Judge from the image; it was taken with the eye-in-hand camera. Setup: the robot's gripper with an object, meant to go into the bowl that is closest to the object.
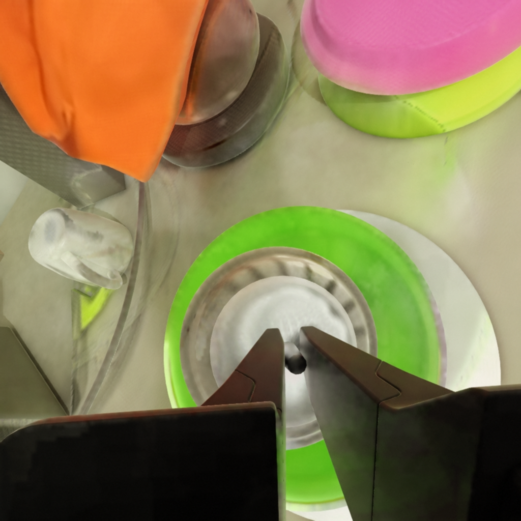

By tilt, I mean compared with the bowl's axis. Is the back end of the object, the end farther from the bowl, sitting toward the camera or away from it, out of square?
Toward the camera
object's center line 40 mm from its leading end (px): (293, 360)
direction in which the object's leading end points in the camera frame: [-0.05, 0.12, 0.99]
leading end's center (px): (279, 344)
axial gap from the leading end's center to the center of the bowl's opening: 0.044 m
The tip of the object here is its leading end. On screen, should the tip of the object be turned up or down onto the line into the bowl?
down
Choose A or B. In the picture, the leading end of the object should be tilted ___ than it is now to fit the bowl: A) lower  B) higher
A
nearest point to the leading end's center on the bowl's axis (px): (248, 336)
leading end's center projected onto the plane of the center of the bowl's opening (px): (306, 346)
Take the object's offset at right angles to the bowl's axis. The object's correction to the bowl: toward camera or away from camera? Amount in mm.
Away from camera, 15 mm.
